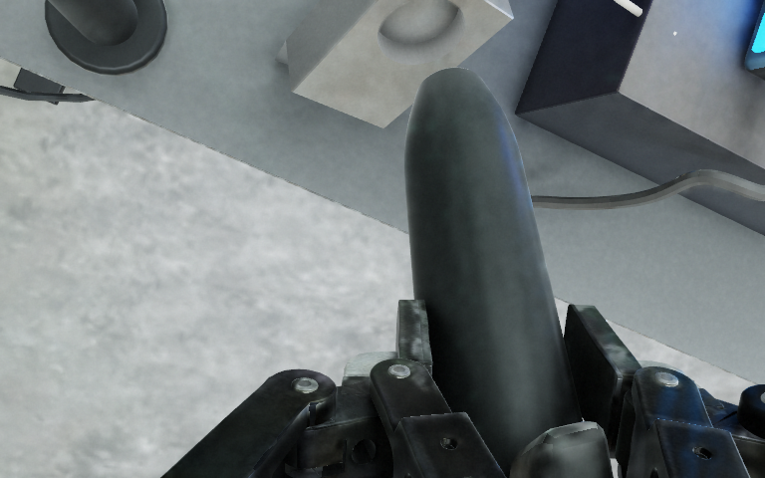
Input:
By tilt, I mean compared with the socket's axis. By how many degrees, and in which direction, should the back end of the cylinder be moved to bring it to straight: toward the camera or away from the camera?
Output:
8.4°, away from the camera
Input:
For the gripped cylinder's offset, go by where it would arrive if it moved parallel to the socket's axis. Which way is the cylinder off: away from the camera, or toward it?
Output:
away
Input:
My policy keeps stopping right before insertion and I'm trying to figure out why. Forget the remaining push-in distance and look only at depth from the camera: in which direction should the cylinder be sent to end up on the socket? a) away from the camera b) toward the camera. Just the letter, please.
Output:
b
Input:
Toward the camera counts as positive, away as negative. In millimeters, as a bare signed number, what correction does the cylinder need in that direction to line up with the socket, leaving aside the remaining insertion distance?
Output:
6.1
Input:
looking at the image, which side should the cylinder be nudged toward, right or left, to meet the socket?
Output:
left
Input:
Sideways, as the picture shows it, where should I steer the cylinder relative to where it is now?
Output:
Further left
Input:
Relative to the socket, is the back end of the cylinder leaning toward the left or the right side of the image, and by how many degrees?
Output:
Toward the left side, 3.5 degrees
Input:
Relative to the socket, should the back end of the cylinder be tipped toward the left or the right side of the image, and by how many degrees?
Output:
Toward the right side, 3.5 degrees
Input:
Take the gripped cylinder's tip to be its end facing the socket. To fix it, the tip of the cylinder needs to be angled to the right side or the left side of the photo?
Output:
It needs to be angled to the left side.
